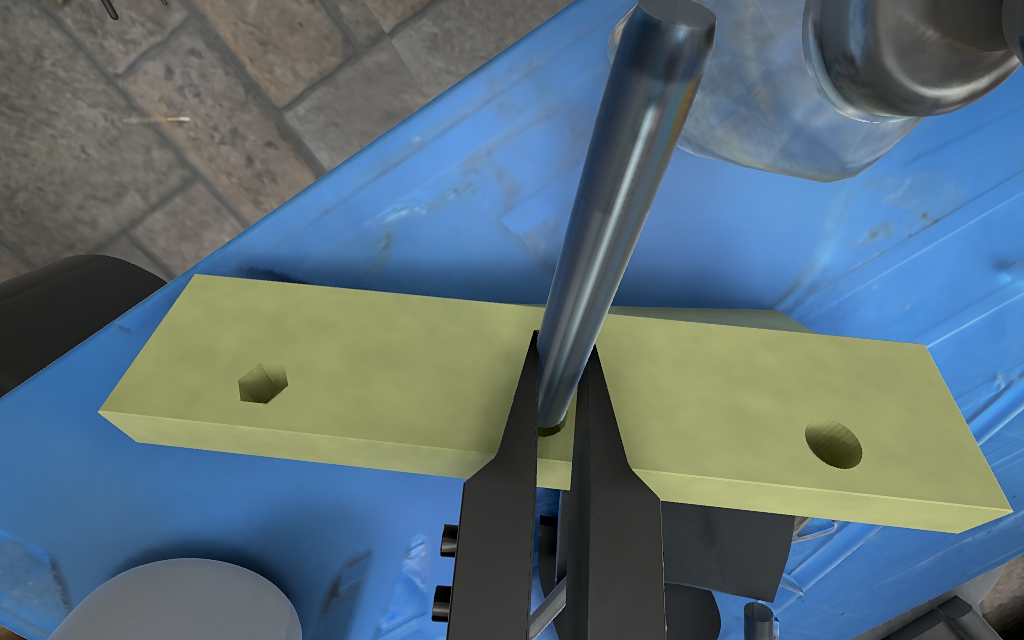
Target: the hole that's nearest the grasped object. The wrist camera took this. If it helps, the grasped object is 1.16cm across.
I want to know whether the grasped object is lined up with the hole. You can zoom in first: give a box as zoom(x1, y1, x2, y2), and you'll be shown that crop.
zoom(430, 280, 640, 490)
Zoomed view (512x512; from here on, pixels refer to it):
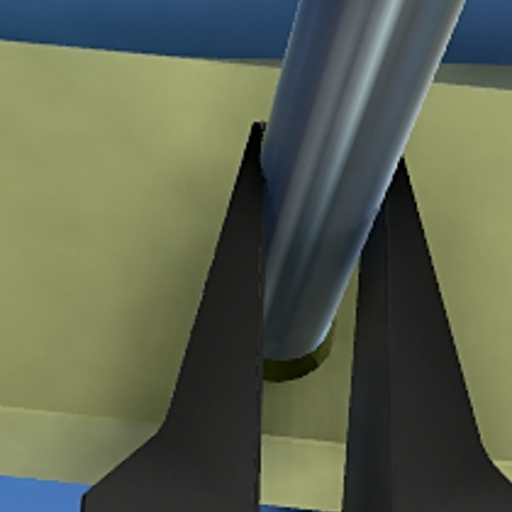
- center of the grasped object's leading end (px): (276, 308)
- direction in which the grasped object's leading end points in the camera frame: [-0.11, 0.62, 0.78]
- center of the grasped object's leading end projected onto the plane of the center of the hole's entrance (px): (273, 326)
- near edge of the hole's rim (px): (262, 381)
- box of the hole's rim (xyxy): [207, 265, 336, 382]
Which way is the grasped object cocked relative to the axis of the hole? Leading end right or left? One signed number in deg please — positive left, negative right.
+5
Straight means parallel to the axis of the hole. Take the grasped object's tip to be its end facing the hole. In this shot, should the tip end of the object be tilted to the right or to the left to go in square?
It should be tilted to the right.
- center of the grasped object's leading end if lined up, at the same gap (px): (275, 304)
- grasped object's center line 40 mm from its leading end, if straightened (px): (317, 58)
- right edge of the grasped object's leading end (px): (331, 321)
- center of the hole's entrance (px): (272, 322)
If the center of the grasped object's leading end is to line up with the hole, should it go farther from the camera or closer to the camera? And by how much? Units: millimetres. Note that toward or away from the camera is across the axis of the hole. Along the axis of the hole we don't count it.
0 mm
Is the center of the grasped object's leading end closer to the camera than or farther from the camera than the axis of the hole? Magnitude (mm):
0 mm
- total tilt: 5°
